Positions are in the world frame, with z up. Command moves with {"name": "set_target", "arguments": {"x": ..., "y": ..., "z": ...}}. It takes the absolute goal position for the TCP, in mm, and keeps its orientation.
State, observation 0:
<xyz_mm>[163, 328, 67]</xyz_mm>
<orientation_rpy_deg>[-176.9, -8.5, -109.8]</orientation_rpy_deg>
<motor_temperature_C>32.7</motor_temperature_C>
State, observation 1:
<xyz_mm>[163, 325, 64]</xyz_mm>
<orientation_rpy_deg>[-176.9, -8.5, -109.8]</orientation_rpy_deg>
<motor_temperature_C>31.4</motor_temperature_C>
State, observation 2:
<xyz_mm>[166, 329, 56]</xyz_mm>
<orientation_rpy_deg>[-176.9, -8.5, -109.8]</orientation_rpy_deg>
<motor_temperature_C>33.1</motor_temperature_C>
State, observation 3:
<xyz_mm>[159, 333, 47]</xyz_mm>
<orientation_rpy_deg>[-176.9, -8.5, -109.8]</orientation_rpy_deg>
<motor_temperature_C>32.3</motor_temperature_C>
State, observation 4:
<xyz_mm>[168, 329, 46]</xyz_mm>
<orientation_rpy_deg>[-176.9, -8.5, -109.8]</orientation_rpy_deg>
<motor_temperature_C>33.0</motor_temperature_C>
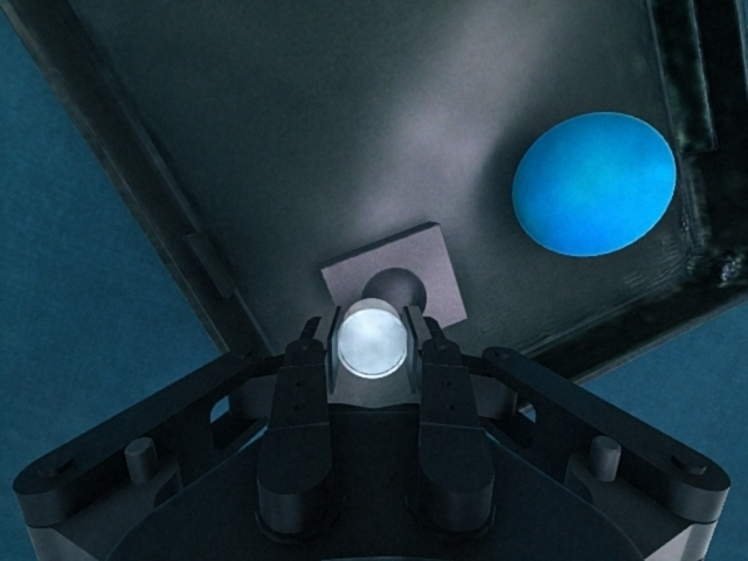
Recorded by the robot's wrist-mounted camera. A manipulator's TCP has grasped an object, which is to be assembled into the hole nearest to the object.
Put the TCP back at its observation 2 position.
{"name": "set_target", "arguments": {"x": 166, "y": 329, "z": 56}}

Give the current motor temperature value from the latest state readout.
33.0 C

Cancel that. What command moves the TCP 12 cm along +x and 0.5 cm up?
{"name": "set_target", "arguments": {"x": 288, "y": 329, "z": 51}}
